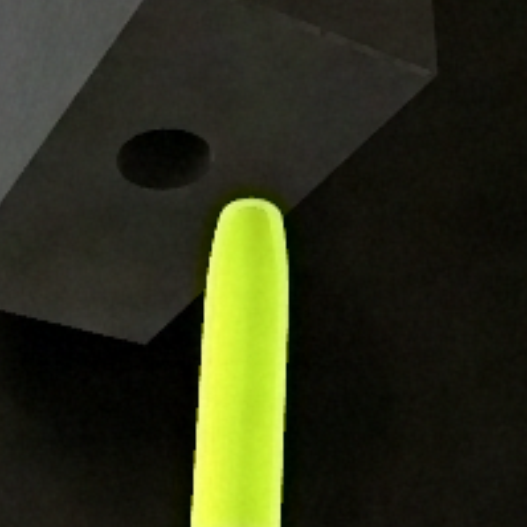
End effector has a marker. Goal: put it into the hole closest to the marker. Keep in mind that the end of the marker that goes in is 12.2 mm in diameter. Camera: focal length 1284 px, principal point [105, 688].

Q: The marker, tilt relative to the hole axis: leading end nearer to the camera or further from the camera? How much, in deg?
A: 1° nearer

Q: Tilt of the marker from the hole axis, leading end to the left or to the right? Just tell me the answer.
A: Right

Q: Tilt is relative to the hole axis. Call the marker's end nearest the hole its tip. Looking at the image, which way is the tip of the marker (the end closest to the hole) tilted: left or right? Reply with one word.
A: right
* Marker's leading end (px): [251, 212]
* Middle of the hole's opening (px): [164, 160]
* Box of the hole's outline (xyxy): [116, 128, 213, 189]
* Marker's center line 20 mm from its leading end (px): [244, 337]
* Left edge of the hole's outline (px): [116, 163]
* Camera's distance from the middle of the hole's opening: 20.9 cm
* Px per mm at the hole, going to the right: 6.7
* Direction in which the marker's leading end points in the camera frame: [0.07, -0.98, 0.20]
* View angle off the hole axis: 55°
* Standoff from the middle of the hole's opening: 10 mm
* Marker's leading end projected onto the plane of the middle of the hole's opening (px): [248, 151]
